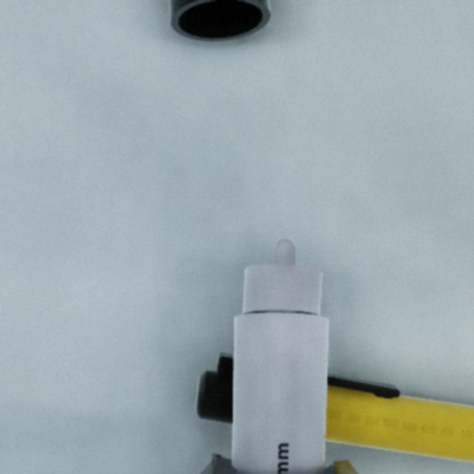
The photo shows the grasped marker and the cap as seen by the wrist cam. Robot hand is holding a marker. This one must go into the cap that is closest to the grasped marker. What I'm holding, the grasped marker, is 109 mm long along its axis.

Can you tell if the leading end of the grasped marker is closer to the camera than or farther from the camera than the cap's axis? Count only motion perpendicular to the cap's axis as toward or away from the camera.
closer

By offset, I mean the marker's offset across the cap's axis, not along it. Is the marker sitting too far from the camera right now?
No

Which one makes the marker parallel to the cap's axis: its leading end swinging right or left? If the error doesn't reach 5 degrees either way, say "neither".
left

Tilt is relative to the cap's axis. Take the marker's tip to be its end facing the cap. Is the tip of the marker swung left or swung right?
It's swung right.

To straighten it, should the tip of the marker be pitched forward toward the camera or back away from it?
The tip should be pitched forward toward the camera.

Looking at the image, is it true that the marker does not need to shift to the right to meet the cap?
Yes

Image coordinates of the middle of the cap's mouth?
(220, 19)

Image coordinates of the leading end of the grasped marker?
(285, 238)

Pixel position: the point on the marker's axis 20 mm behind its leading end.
(282, 360)

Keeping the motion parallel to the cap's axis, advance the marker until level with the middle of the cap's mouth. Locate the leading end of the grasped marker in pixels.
(265, 4)
